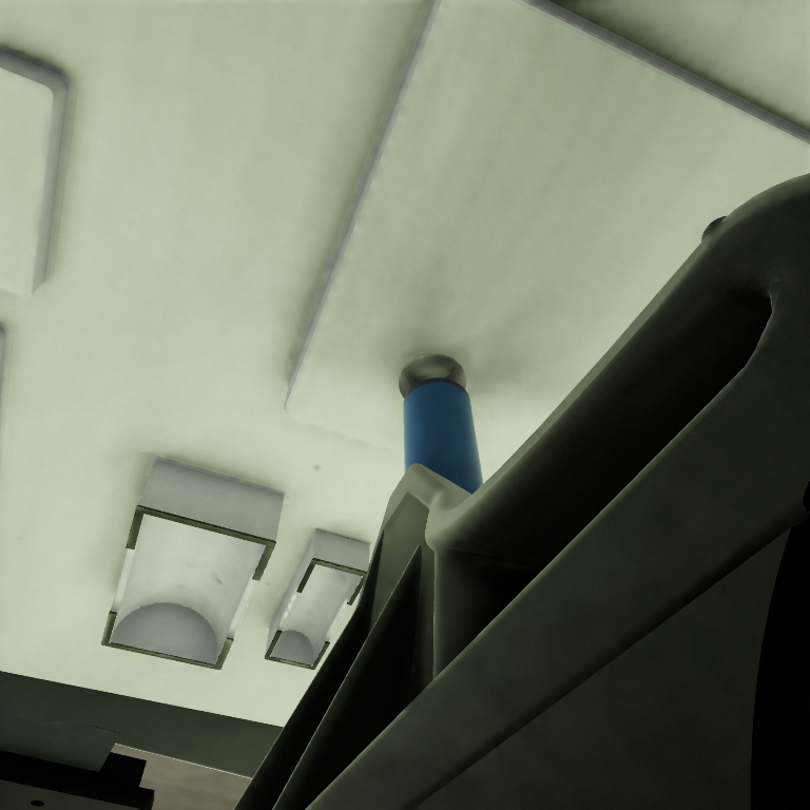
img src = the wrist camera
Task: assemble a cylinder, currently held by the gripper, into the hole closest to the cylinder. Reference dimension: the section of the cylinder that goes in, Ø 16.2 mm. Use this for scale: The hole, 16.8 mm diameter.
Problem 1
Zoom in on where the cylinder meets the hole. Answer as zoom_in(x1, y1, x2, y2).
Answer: zoom_in(330, 320, 540, 530)
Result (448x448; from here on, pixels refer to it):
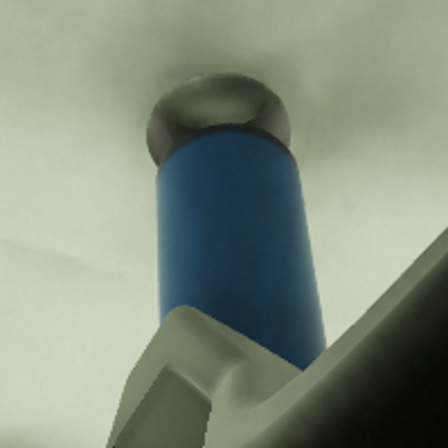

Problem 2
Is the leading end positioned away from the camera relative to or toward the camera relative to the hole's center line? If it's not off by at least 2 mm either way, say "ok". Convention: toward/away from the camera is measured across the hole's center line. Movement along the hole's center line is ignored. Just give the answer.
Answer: ok
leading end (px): (227, 180)
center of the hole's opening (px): (218, 135)
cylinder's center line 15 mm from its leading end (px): (234, 264)
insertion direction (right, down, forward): [-0.02, -0.58, 0.81]
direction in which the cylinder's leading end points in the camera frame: [-0.01, -0.58, 0.81]
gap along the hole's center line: 9.3 mm
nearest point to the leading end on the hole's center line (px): (222, 181)
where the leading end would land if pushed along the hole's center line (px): (223, 135)
